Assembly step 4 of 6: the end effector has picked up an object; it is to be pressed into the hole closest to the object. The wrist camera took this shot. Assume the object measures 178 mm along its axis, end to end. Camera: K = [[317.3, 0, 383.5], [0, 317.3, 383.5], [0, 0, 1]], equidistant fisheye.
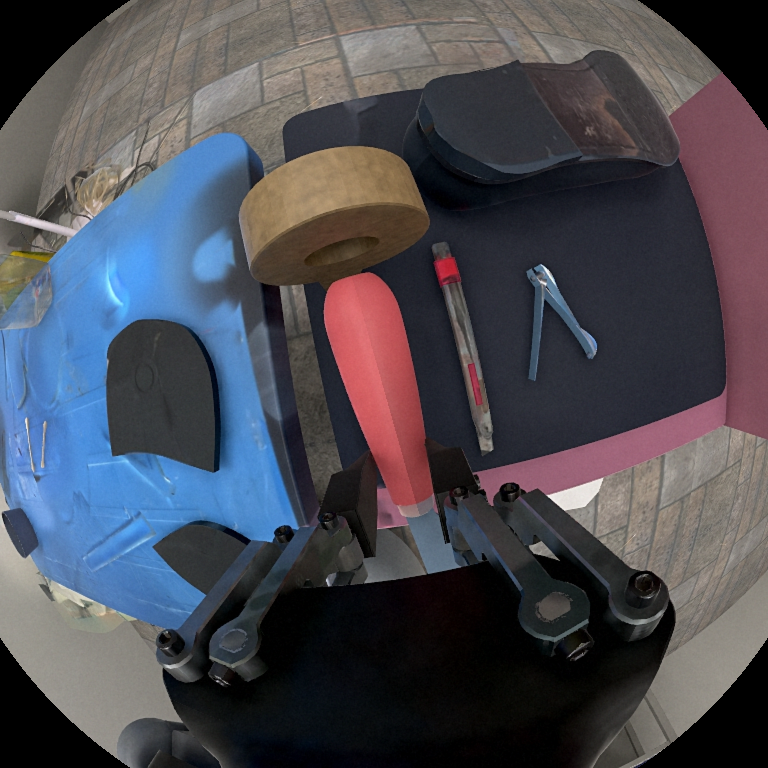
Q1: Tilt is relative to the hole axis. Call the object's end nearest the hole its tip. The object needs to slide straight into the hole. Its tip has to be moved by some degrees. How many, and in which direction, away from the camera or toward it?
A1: 5 degrees, away from the camera.

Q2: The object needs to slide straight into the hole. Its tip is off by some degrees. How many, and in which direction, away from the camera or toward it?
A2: 5 degrees, toward the camera.

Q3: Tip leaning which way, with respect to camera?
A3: Toward the camera.

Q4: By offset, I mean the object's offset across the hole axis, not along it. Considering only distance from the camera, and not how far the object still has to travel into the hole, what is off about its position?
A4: It is too far from the camera

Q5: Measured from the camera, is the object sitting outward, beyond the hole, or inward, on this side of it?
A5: Outward

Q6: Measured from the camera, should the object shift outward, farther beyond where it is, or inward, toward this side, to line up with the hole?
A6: Inward
